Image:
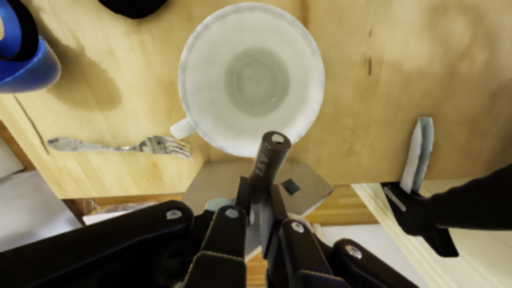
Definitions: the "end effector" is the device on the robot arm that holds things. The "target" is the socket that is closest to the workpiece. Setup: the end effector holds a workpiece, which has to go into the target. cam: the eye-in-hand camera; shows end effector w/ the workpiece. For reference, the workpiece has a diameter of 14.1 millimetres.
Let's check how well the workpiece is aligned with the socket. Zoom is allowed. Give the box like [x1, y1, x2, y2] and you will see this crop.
[190, 130, 300, 240]
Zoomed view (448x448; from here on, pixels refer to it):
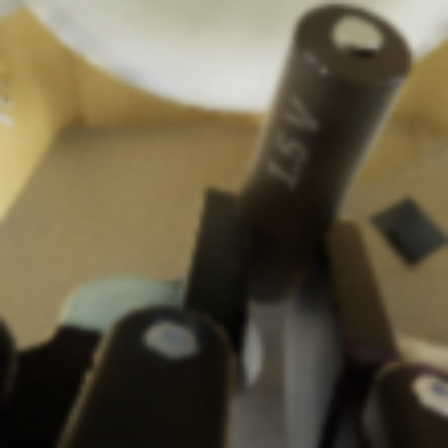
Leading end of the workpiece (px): (262, 267)
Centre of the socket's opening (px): (208, 347)
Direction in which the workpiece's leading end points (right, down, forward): [-0.22, 0.72, 0.65]
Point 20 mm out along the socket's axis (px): (227, 289)
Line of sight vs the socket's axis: 25.3 degrees
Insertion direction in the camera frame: [-0.20, 0.73, 0.66]
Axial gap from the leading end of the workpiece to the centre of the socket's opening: 18.4 mm
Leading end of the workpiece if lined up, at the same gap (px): (225, 294)
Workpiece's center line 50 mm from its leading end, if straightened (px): (346, 35)

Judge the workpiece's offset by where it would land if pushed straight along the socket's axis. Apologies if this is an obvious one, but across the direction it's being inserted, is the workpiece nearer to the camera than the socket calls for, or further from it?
further

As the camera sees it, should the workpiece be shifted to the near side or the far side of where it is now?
the near side
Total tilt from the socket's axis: 1.4 degrees
